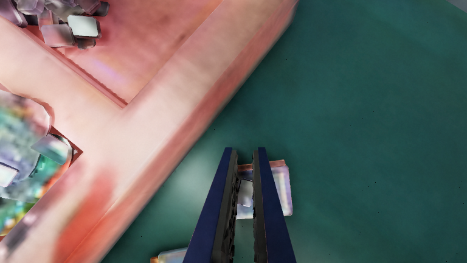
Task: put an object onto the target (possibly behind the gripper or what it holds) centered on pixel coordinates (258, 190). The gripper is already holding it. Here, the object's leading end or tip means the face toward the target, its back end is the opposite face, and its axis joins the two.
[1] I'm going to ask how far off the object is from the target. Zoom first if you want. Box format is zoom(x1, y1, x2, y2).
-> zoom(140, 83, 320, 263)
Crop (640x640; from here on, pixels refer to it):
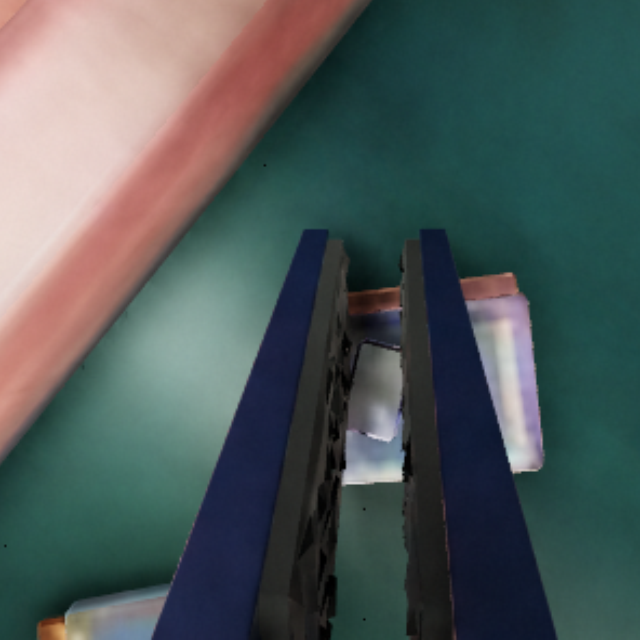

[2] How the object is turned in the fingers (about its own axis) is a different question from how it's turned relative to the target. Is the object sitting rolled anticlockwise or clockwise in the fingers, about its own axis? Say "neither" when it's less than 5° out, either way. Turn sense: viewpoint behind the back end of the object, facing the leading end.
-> clockwise

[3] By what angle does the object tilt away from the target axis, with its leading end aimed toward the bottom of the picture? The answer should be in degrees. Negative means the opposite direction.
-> -1

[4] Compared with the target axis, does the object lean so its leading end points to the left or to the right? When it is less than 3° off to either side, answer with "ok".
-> right

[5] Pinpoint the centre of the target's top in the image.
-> (422, 381)

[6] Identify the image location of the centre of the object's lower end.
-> (377, 387)

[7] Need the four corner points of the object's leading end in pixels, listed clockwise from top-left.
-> (360, 336), (414, 350), (394, 439), (340, 424)

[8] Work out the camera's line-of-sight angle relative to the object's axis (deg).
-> 10

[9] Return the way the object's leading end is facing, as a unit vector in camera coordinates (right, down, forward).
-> [0.10, 0.17, 0.98]

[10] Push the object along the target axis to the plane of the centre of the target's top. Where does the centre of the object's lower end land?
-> (374, 383)
